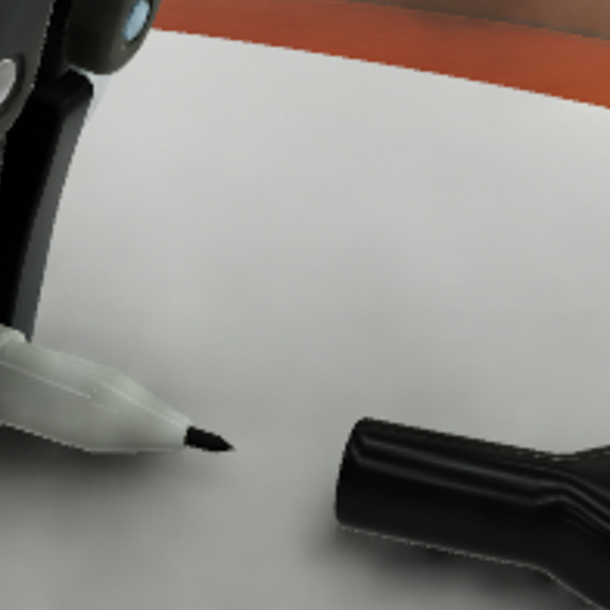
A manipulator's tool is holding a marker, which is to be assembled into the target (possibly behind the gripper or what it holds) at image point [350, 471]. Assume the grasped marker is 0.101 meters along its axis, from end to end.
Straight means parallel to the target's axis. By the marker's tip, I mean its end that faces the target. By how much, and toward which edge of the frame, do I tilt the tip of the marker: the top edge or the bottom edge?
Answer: 2° toward the top edge
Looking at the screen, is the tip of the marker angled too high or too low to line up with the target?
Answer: Too low
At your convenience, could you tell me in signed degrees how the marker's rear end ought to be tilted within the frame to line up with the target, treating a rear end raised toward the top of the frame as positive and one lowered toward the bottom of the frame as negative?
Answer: -2°
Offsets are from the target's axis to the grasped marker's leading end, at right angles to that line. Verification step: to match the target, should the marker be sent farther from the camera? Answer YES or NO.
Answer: NO
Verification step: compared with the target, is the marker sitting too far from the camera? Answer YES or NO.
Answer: YES
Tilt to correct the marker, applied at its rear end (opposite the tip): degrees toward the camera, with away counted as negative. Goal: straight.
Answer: -7°
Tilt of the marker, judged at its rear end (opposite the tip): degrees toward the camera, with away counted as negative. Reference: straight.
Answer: 7°
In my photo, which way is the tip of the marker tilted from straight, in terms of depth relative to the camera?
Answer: Away from the camera
